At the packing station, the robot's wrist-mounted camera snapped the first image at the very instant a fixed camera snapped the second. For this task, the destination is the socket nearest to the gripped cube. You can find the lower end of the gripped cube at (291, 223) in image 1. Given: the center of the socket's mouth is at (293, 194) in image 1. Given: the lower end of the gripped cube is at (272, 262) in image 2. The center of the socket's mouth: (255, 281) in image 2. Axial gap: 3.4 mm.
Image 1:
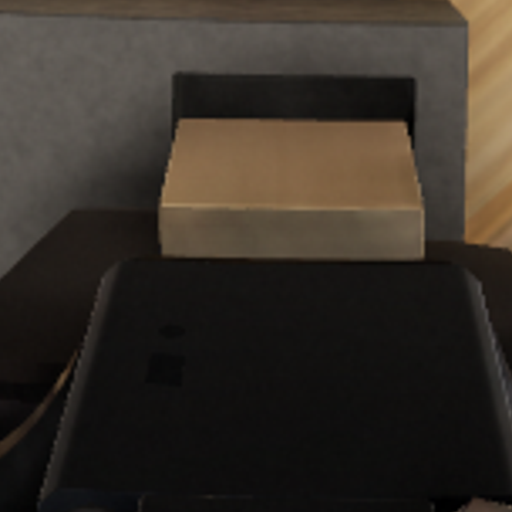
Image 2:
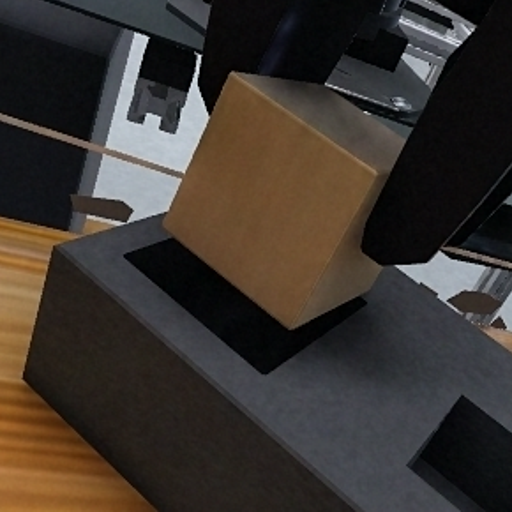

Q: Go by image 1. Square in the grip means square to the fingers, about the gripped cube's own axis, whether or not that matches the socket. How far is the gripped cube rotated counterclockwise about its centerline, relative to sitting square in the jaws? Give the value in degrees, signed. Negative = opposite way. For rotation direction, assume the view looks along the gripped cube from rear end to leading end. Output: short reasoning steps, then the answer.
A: Across its leading end, its midline runs from (180, 220) to (403, 223)
Square in the fingers, that would run from (180, 219) to (402, 224)
So it's rolled about 1° counterclockwise
Final answer: 1

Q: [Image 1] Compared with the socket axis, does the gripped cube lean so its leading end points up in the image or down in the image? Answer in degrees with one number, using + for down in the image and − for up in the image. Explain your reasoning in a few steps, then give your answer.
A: Leading end at (291, 223)
10 mm back along its center line: (291, 254)
If it were straight, that would be at (291, 243)
The difference has a component of 11.2 px down in the image
At about 7.57 px/mm, that's 11.2 / 7.57 = 1.5 mm
Its rear end leans asin(1.5 / 10) = 9° that way, so its leading end points up in the image
Final answer: -9

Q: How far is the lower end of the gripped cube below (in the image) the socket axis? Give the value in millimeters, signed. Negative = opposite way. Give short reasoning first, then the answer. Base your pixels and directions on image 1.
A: Leading end at (291, 223), socket at (293, 194)
Gap along the axis ≈ 3.4 mm
Pushed straight in, it lands at (291, 216)
Its miss has a component of 22.4 px down in the image
Scale that way ≈ 7.17 px/mm
Offset = 22.4 / 7.17 = 3.1 mm
Final answer: 3.1
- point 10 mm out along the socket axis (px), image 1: (292, 212)
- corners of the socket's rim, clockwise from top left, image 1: (172, 72), (416, 76), (411, 309), (172, 305)
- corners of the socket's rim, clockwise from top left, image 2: (121, 255), (248, 210), (368, 303), (264, 376)
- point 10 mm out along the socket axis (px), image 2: (273, 238)
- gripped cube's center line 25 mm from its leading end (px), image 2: (333, 145)
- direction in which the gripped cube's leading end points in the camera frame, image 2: [-0.48, 0.82, 0.32]
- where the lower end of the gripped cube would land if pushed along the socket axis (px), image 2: (266, 276)

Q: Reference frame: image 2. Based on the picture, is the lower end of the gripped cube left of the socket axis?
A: no
